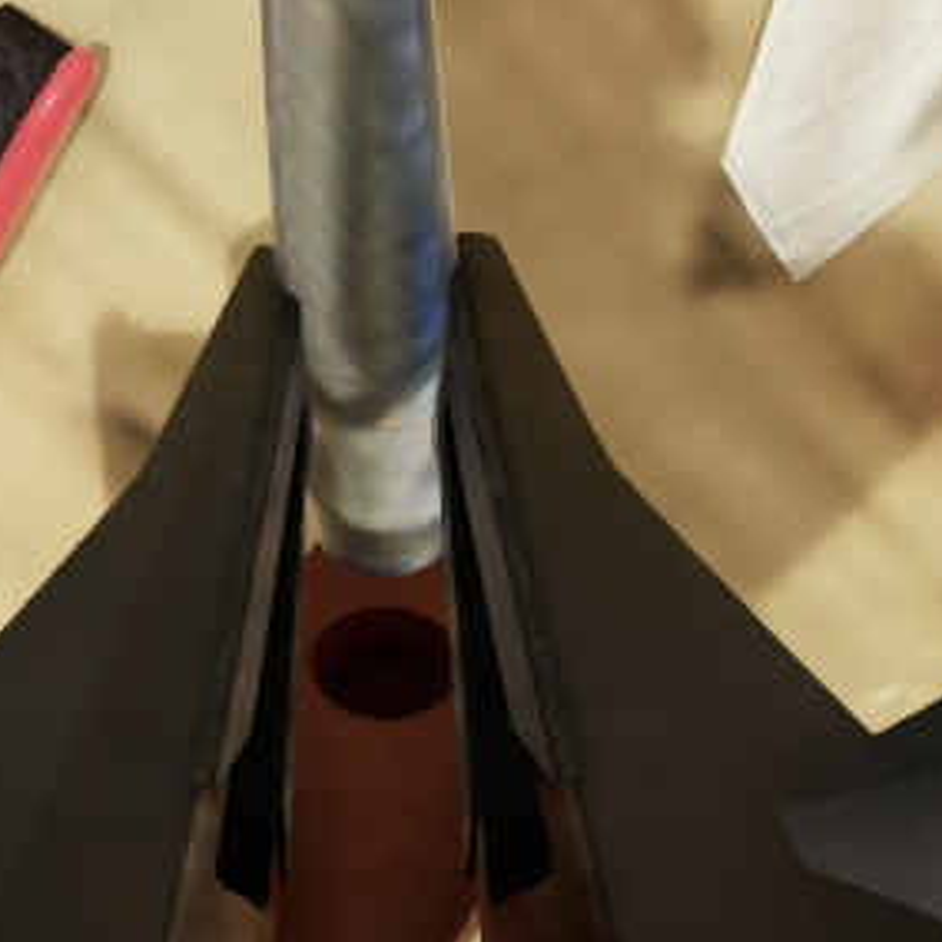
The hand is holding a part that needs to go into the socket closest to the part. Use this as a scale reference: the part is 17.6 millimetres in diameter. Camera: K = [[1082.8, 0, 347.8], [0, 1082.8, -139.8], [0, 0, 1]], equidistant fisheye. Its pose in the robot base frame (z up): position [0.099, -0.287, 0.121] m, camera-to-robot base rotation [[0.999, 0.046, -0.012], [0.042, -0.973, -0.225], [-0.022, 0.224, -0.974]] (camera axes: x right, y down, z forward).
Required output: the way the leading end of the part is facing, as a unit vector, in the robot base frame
[0.10, -0.97, -0.20]
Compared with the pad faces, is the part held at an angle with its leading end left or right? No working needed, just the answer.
Right
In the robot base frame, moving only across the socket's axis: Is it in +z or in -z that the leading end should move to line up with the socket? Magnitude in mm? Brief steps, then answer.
Move right ≈ 0.7 mm, along [1.00, 0.04, 0.04]
Move away from the camera ≈ -3.3 mm, along [0.03, 0.00, -1.00]
z: 0.7 × 0.04 + -3.3 × -1.0 = 3.3 mm
So: +z, 3.3 mm
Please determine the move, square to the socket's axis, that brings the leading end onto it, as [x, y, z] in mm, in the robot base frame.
[0.6, 0.0, 3.3]
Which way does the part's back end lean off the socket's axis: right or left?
Left
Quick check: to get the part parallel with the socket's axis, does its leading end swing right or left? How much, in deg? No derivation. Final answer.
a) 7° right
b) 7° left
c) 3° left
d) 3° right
c
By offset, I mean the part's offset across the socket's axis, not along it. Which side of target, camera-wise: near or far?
Far.
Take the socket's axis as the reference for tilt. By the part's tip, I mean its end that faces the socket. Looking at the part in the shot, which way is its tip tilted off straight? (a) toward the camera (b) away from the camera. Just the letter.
b
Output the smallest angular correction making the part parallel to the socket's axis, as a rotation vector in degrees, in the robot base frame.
[-12, 0, -4]
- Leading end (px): [385, 517]
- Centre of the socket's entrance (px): [384, 660]
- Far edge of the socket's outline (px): [387, 606]
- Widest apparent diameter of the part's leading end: 144 px
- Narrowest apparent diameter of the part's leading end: 116 px
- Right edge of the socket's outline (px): [460, 661]
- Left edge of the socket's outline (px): [309, 657]
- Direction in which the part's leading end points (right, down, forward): [0.06, 0.91, 0.42]
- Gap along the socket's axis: 26.7 mm
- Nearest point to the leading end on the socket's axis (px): [390, 537]
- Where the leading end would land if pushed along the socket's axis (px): [380, 642]
